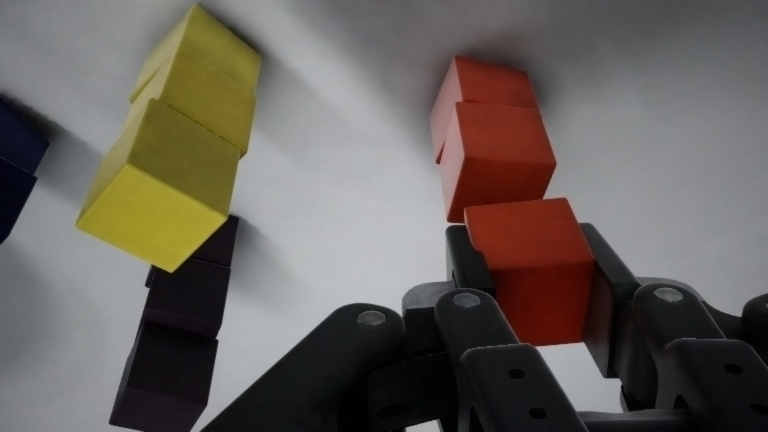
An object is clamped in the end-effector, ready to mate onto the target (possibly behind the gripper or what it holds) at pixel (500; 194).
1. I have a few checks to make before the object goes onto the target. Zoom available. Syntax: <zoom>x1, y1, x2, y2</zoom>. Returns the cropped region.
<zoom>380, 100, 670, 390</zoom>
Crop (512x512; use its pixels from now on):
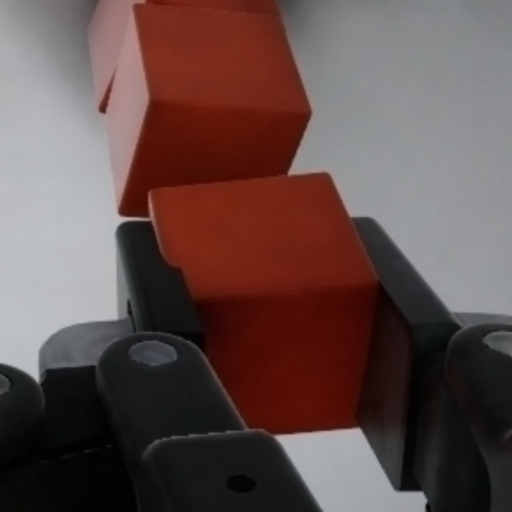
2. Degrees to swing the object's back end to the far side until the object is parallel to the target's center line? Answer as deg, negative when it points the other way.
10
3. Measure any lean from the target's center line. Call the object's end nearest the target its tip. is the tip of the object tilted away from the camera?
yes
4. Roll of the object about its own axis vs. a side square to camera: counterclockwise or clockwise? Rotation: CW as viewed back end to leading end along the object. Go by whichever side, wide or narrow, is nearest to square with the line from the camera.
clockwise
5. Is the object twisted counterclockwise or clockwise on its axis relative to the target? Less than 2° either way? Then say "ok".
counterclockwise
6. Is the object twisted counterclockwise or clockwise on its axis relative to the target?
counterclockwise
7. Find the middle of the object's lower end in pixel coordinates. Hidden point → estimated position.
[238, 250]
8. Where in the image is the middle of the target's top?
[212, 167]
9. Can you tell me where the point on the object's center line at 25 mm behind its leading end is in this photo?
[273, 365]
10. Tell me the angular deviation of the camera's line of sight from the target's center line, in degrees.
44°
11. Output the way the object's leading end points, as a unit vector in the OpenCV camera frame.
[-0.02, -0.56, 0.83]
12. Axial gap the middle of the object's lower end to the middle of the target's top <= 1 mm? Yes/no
no
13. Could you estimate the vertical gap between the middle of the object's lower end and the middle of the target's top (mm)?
18 mm
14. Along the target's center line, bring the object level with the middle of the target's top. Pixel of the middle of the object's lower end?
[218, 166]
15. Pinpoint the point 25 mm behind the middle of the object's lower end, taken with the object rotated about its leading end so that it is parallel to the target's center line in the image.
[270, 388]
